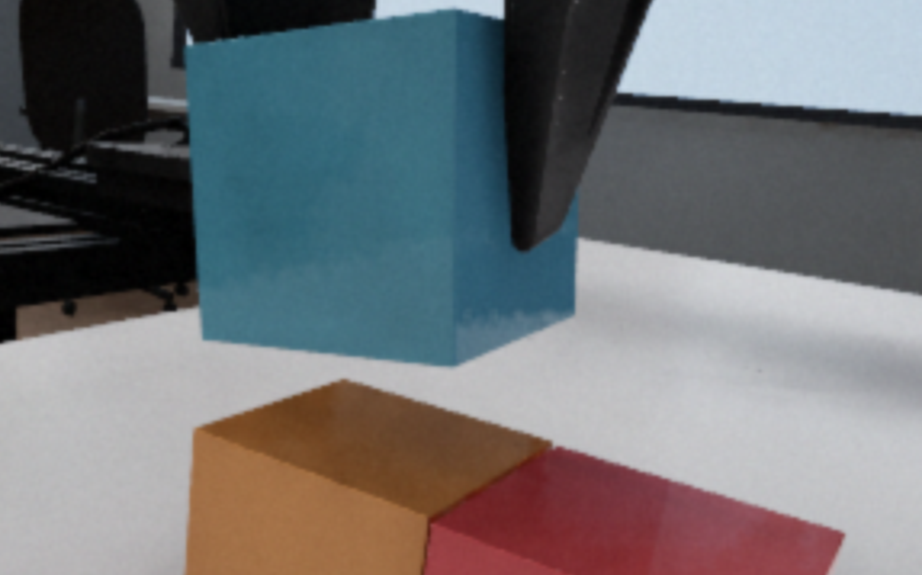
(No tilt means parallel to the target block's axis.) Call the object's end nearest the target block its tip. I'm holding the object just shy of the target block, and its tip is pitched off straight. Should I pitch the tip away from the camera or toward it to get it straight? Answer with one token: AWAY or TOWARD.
AWAY
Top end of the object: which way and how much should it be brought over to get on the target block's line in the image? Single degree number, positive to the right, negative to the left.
8°
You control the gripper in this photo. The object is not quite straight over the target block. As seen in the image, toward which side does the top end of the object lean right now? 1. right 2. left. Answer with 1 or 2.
2
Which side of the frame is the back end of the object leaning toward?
Left
